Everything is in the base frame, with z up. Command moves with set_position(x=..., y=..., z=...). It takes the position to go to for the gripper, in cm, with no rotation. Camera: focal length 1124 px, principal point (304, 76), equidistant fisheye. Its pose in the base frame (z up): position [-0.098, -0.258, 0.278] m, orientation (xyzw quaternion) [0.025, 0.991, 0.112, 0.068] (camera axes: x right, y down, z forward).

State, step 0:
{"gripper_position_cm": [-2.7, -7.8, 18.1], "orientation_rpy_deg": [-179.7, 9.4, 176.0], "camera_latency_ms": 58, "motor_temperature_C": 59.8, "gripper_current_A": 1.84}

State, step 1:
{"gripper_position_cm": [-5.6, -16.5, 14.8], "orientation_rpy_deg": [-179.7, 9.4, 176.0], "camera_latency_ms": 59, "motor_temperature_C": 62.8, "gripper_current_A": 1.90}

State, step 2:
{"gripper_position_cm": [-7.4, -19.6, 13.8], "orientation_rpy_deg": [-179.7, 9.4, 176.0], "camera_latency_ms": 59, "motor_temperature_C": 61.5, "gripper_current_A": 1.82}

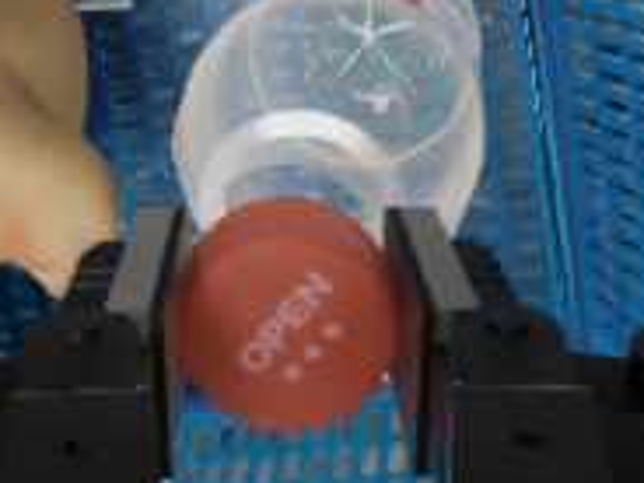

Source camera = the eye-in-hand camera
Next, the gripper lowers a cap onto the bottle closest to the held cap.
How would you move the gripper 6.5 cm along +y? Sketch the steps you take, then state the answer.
Now at [-7.4, -19.6, 13.8]
Move by [0.0, 6.5, 0.0]
x: -7.4 + 0.0 = -7.4
y: -19.6 + 6.5 = -13.1
z: 13.8 + 0.0 = 13.8
=> set_position(x=-7.4, y=-13.1, z=13.8)

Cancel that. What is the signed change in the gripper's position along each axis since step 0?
[-4.7, -11.8, -4.3]
